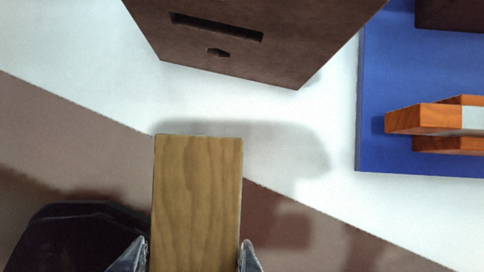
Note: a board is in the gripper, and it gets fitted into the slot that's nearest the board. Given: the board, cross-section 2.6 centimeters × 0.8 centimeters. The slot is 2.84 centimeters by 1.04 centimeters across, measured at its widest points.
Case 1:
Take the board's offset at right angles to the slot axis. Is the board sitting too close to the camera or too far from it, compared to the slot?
Too far

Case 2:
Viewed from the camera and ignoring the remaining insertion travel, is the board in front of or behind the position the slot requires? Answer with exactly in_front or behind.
behind

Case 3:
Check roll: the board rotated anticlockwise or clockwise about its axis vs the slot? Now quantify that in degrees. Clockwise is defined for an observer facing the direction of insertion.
Anticlockwise, 6°

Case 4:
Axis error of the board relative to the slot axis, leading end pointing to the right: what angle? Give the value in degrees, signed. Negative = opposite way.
-10

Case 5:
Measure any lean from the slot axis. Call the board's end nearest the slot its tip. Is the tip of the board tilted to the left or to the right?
The tip is tilted to the left.

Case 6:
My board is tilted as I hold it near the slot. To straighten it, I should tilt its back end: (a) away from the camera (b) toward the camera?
b

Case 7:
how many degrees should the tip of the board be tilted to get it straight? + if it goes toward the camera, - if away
-5°

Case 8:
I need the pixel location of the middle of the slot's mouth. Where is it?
x=216, y=28

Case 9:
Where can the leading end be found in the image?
x=200, y=135

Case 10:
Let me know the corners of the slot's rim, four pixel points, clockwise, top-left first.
x=167, y=10, x=264, y=32, x=260, y=44, x=172, y=24

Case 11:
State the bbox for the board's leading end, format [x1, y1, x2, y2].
[154, 132, 244, 138]

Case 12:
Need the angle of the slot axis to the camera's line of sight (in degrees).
70°

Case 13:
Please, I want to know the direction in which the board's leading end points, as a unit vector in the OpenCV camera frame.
[0.05, -1.00, -0.03]

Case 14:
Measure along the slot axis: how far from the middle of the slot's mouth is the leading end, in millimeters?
33 mm

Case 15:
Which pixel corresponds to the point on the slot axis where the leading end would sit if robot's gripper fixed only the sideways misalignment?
x=192, y=133

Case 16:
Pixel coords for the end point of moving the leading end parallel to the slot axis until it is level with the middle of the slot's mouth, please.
x=223, y=32
